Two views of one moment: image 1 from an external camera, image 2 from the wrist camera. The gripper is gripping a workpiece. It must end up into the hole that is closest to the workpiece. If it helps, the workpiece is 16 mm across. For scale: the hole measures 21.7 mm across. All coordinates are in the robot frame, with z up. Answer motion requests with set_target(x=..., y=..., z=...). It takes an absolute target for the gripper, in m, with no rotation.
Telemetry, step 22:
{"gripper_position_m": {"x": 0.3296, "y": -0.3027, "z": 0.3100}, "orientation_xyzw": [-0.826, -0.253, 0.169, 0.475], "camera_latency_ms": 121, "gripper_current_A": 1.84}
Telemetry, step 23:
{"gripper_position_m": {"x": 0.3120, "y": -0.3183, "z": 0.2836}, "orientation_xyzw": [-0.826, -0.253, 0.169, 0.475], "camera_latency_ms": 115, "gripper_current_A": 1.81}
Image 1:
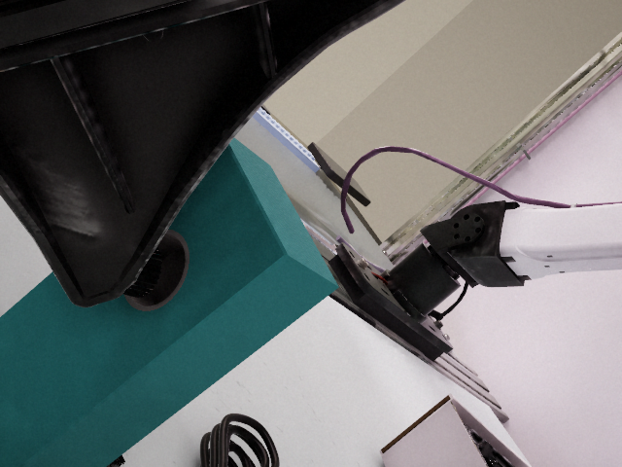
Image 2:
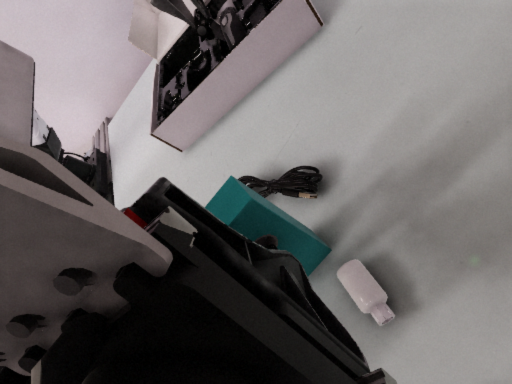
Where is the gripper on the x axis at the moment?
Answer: 0.3120

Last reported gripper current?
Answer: 1.81 A

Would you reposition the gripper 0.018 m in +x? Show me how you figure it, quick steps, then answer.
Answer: Now at {"x": 0.3120, "y": -0.3183, "z": 0.2836}
Move by {"x": 0.0180, "y": 0.0000, "z": 0.0000}
x: 0.3120 + 0.0180 = 0.3300
y: -0.3183 + 0.0000 = -0.3183
z: 0.2836 + 0.0000 = 0.2836
Answer: set_target(x=0.3300, y=-0.3183, z=0.2836)
